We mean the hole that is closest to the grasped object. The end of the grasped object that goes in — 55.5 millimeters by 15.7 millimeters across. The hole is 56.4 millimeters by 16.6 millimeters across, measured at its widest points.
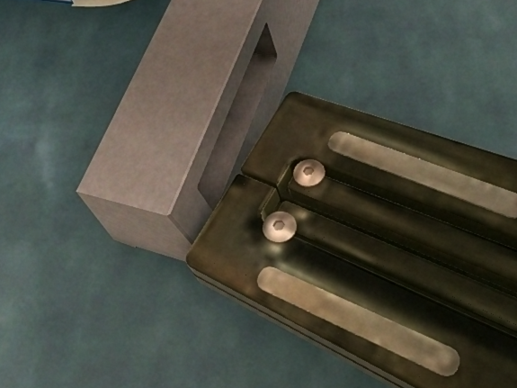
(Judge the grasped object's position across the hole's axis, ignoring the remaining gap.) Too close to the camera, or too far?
Too close.
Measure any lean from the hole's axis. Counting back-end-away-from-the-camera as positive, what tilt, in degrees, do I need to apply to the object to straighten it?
4 degrees
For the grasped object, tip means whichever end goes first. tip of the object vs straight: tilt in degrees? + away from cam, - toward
+4°
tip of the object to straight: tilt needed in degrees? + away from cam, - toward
-4°
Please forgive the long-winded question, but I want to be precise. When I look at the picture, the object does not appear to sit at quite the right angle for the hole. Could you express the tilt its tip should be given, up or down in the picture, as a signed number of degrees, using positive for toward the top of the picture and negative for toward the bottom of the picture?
-9°
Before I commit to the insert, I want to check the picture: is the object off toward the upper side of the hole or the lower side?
It's off toward the lower side in the picture.
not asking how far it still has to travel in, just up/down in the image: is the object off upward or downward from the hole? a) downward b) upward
a
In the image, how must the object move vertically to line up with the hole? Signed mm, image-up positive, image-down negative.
+18 mm
